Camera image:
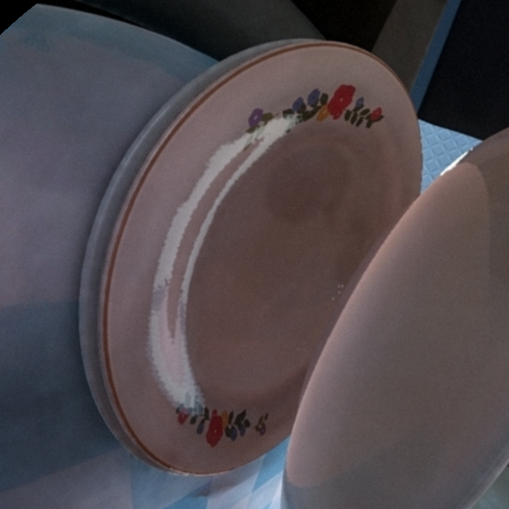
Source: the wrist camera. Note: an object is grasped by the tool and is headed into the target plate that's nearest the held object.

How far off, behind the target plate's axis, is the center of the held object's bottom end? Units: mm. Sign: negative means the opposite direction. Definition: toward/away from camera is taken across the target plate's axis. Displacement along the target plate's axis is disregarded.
1.5
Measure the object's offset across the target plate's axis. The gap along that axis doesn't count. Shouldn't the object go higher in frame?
No
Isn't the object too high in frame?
Yes
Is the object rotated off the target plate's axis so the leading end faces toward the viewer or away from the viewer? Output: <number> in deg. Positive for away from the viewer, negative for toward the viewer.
3
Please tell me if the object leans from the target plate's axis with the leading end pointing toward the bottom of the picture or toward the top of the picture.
up
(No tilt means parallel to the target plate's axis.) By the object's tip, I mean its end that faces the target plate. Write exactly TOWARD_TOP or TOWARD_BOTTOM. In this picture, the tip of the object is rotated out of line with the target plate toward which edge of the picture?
TOWARD_TOP
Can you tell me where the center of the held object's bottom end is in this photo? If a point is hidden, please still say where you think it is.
(392, 325)
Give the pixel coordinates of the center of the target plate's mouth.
(326, 294)
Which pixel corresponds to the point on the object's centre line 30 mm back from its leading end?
(464, 370)
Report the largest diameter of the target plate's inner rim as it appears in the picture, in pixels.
427 px
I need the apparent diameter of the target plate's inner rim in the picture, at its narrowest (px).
246 px
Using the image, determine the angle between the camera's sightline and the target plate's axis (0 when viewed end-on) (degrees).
65 degrees
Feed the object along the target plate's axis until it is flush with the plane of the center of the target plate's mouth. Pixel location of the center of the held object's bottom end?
(328, 293)
